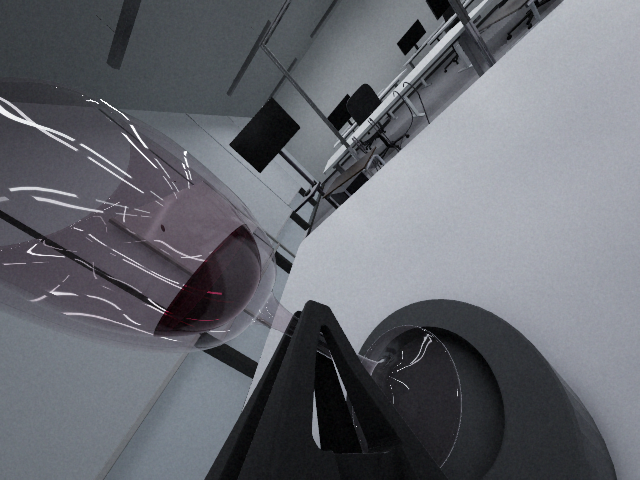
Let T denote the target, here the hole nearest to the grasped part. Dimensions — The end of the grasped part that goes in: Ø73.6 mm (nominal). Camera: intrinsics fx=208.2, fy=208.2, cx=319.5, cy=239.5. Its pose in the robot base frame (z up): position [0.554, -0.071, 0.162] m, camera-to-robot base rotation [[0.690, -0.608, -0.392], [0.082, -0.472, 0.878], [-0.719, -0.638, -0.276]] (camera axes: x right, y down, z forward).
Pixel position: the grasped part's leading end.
(398, 388)

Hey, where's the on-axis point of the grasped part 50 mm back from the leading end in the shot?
(329, 347)

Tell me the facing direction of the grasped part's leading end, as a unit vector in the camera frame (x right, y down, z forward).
[0.80, 0.57, 0.20]

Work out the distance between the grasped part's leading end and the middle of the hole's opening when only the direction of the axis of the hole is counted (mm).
7 mm

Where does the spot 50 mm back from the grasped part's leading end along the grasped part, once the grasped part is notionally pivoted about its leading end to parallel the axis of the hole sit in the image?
(337, 345)

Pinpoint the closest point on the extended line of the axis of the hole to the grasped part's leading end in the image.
(413, 383)

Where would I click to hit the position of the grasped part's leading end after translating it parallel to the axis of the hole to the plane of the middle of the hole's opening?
(406, 394)

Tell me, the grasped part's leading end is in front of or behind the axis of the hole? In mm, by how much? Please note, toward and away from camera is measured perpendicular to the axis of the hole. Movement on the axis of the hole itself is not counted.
Behind, 7 mm

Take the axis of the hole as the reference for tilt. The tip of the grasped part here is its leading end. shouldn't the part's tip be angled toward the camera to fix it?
no

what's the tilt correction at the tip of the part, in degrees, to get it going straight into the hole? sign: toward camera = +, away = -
-6°

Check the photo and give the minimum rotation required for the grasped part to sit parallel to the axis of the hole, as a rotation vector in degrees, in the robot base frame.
[2, 7, 0]

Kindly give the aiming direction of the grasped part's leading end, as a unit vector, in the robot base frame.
[0.12, -0.03, -0.99]

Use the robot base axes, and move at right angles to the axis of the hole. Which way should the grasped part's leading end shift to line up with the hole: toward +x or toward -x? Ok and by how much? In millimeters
+x, 10 mm

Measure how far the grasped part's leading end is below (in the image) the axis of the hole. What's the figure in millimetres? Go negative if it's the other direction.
7

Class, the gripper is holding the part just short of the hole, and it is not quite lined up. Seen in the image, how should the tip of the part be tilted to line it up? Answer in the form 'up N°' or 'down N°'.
down 4°

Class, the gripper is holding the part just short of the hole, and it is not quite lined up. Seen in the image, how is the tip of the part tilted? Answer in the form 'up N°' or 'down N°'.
up 4°
